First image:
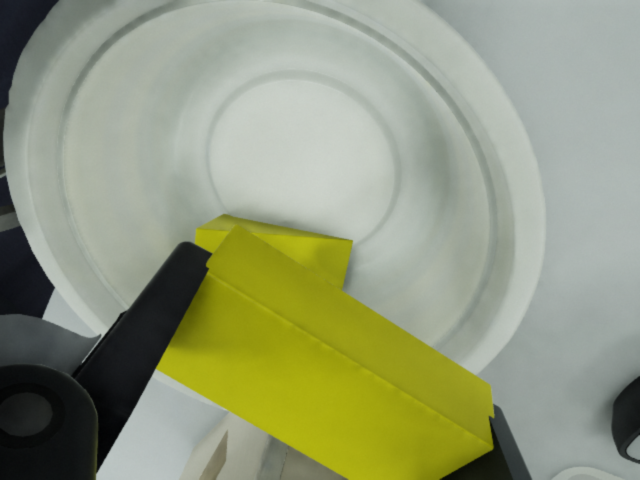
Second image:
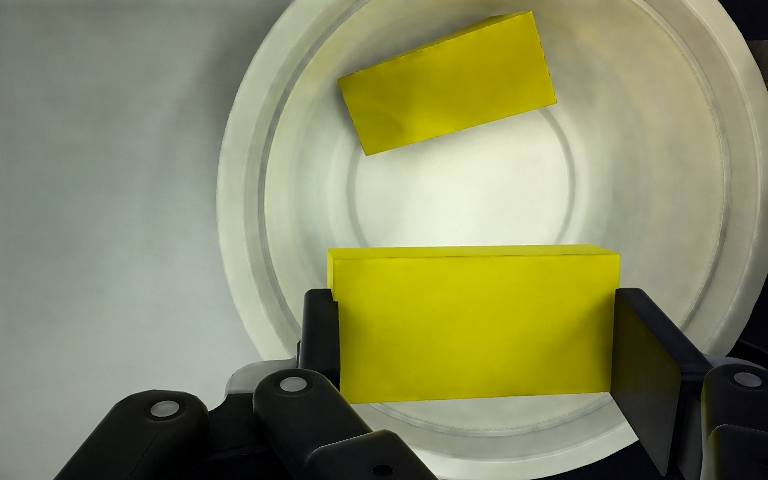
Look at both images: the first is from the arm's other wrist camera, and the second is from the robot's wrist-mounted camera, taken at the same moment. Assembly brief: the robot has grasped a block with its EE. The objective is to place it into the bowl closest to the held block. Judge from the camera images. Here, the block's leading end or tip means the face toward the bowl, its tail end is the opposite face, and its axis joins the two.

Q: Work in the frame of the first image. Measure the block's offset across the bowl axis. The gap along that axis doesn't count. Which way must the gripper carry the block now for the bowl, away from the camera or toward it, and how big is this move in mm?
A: Away from the camera, 14.5 mm.
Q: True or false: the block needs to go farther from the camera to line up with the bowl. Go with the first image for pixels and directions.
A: True
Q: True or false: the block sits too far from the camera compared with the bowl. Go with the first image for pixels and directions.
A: False
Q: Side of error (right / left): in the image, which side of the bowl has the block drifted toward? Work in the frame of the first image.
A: Right
